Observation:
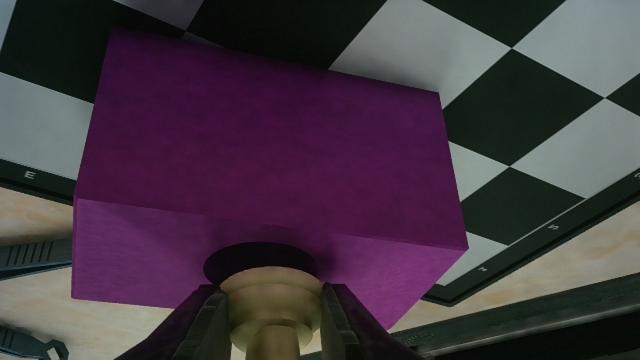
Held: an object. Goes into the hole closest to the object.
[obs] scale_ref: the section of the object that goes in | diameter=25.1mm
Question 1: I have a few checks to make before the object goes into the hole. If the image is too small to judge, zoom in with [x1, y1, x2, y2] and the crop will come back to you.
[120, 100, 380, 360]
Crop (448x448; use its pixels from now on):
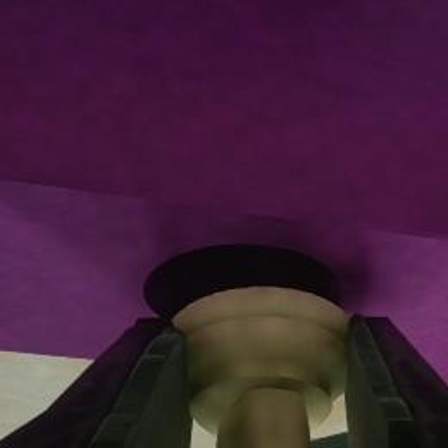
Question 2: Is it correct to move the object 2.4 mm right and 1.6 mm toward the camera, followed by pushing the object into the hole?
No. That move goes the wrong way. Tilt the object's tail end 3° away from the camera, pivoting on its leading end. Move the object 2.4 mm left and 1.6 mm toward the camera. Then slide it straight in.
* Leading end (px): [261, 334]
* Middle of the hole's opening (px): [243, 294]
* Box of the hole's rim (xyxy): [143, 244, 342, 338]
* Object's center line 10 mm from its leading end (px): [261, 404]
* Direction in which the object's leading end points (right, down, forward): [-0.05, -0.78, 0.62]
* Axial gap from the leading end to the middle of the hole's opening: 5.0 mm
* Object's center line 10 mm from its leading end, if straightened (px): [260, 405]
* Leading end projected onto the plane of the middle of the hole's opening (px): [261, 300]
